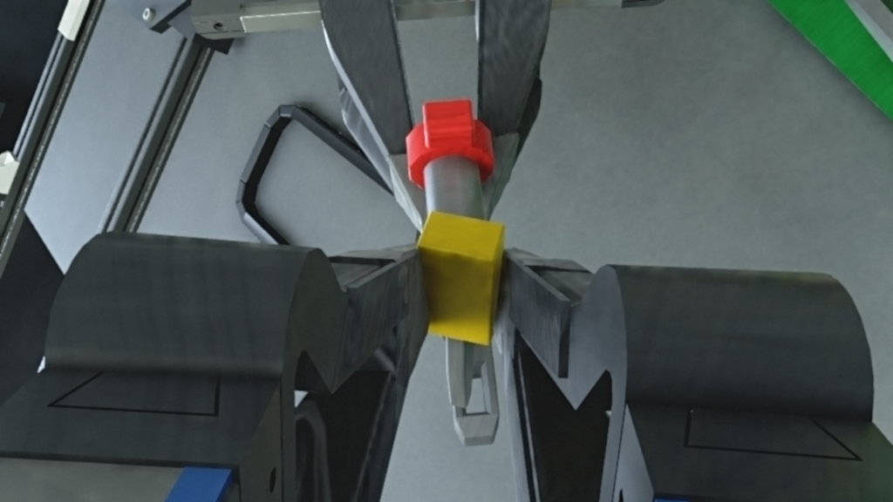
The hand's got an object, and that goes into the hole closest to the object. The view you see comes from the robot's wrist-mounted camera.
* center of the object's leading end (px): (460, 399)
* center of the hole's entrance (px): (474, 388)
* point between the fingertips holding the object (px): (464, 290)
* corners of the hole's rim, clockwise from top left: (460, 365), (483, 363), (488, 411), (465, 413)
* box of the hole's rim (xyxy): [460, 363, 488, 413]
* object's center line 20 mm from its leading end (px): (461, 340)
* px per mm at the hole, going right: 5.0
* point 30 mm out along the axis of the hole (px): (475, 330)
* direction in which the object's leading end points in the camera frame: [0.01, 0.65, 0.76]
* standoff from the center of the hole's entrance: 4.0 mm
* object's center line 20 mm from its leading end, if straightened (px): (459, 362)
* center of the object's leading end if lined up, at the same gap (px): (474, 381)
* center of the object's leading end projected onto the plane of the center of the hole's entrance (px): (461, 405)
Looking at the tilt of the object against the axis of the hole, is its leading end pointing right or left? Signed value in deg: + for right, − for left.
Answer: -1
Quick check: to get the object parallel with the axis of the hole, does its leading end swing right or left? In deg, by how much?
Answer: 1° right
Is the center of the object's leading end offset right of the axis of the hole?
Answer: no
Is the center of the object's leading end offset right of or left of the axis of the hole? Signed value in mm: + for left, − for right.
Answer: 2.7
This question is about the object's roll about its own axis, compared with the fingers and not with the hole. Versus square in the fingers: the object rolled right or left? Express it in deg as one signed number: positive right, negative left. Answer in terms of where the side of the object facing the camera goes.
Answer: -11
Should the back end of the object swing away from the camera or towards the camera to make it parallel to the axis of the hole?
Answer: towards
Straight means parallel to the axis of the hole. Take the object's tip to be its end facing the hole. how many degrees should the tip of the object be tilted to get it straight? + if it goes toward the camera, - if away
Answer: -13°
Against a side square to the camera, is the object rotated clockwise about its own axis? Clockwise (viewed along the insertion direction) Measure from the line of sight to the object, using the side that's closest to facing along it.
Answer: yes
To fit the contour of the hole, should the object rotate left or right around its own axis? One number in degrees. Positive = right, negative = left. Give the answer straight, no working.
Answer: 19
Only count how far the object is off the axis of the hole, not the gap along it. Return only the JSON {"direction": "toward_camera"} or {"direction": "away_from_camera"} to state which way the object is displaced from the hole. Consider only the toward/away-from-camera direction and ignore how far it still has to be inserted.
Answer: {"direction": "toward_camera"}
